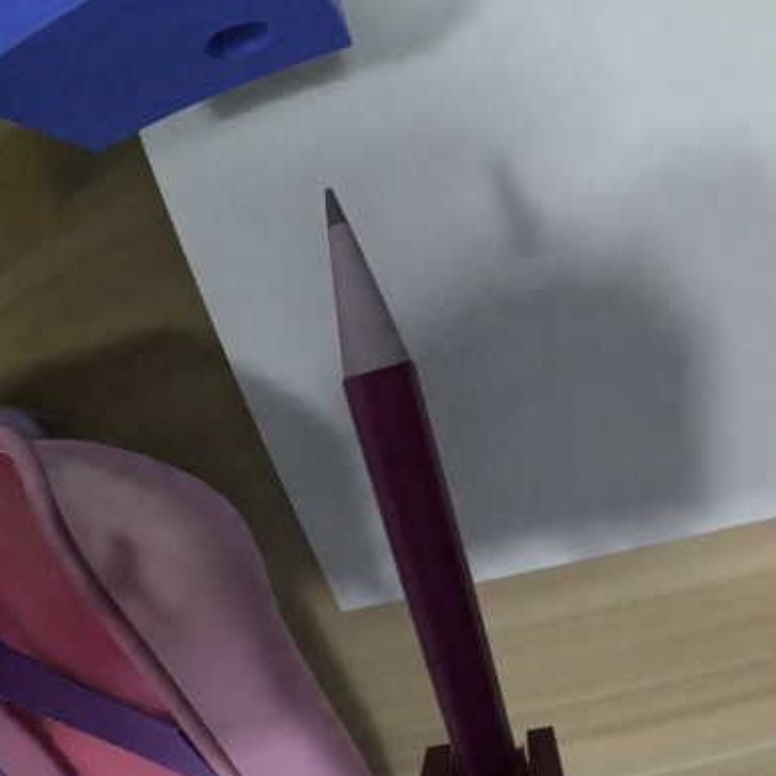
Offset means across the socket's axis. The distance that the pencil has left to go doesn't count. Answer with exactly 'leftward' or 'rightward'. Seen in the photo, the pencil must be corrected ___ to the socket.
leftward

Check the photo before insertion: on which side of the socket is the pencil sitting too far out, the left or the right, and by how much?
The right, 5.2 mm

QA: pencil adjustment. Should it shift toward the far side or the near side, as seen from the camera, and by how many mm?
Far side, 7.9 mm

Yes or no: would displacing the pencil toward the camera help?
No

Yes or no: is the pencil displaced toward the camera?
Yes
